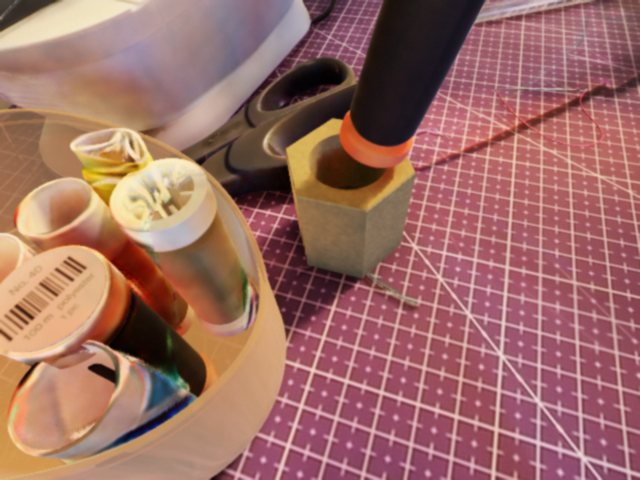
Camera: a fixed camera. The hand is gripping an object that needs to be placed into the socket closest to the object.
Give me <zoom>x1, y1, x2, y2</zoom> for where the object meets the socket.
<zoom>230, 0, 560, 330</zoom>
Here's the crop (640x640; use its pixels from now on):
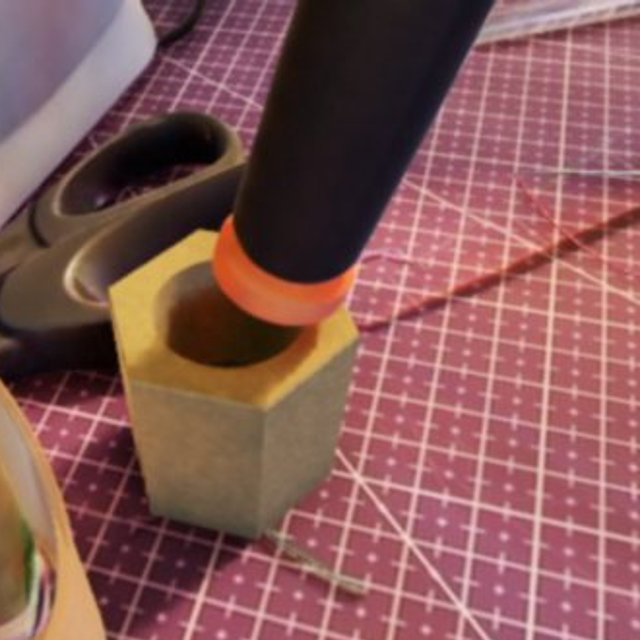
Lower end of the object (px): (279, 273)
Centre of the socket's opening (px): (228, 309)
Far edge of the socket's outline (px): (231, 257)
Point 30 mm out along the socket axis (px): (228, 107)
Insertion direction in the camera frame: [0.06, 0.56, 0.83]
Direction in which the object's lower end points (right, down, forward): [-0.18, 0.51, 0.84]
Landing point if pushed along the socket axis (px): (276, 310)
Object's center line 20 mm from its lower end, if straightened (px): (289, 135)

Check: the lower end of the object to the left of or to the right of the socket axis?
Right

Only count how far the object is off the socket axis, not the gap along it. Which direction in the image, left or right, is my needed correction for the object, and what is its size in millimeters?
Left, 6.8 mm

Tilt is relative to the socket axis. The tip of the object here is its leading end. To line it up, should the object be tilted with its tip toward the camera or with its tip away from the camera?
Tilt it 2° with its tip toward the camera.

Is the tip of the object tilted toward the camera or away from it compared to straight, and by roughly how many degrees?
Away from the camera, 2°

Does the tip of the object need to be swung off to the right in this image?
Yes.

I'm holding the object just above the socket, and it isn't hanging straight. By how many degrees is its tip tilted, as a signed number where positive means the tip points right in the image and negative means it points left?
-14°
